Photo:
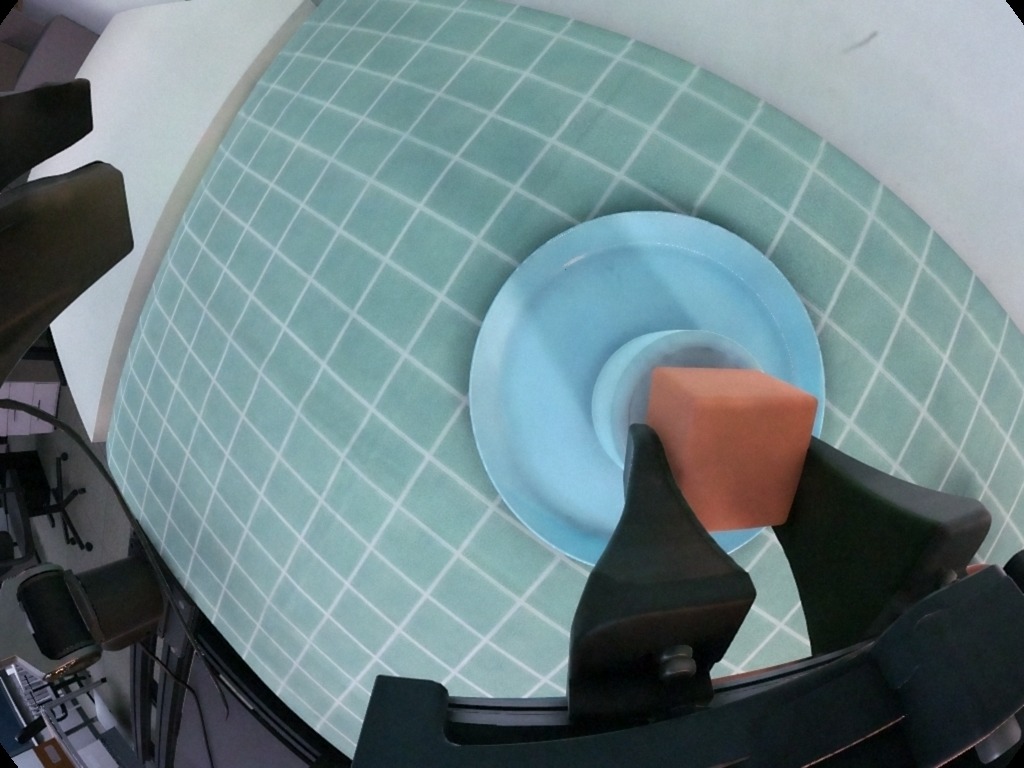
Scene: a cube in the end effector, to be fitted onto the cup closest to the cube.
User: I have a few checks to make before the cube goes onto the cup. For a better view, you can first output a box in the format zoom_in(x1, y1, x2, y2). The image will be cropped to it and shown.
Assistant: zoom_in(480, 280, 790, 590)
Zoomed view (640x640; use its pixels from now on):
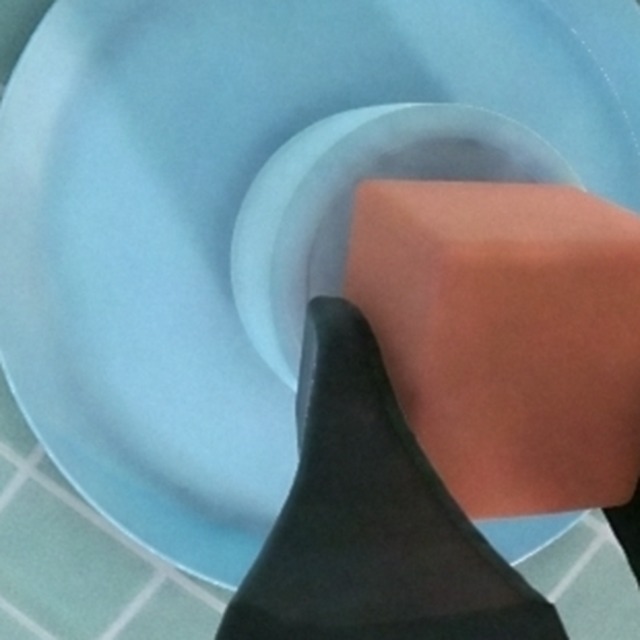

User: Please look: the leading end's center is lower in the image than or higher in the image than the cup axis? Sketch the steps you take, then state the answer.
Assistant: Leading end at [455, 300], cup at [447, 283]
Gap along the axis ≈ 10.5 mm
Pushed straight on, it lands at [441, 294]
Its miss has a component of 10.2 px toward the bottom of the picture
Scale that way ≈ 6.44 px/mm
Offset = 10.2 / 6.44 = 1.6 mm
So: lower

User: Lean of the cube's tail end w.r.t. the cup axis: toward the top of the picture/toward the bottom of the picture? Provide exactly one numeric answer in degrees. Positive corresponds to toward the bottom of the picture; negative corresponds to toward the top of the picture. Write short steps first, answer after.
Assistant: Leading end at [455, 300]
30 mm back along its center line: [540, 386]
If it were straight, that would be at [508, 323]
The difference has a component of 65.2 px toward the bottom of the picture
At about 8.82 px/mm, that's 65.2 / 8.82 = 7.4 mm
Its tail end leans asin(7.4 / 30) = 14° that way, so its leading end points toward the top of the picture
So: 14

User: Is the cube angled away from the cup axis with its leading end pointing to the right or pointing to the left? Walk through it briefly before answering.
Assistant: Leading end at [455, 300]
30 mm back along its center line: [540, 386]
If it were straight, that would be at [508, 323]
The difference has a component of 38.5 px to the right
At about 8.2 px/mm, that's 38.5 / 8.2 = 4.7 mm
Its tail end leans asin(4.7 / 30) = 9° that way, so its leading end points to the left
So: left

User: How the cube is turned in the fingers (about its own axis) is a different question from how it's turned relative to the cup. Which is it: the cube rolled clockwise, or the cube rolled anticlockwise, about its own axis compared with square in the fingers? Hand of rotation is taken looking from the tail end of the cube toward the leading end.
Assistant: clockwise

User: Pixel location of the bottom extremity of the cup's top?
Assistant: [439, 458]

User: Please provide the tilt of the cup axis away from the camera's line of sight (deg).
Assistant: 12°

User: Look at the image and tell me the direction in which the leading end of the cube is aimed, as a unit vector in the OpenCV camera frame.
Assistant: [0.06, -0.24, 0.97]

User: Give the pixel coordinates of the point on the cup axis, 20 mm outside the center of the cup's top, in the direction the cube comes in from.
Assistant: [476, 294]
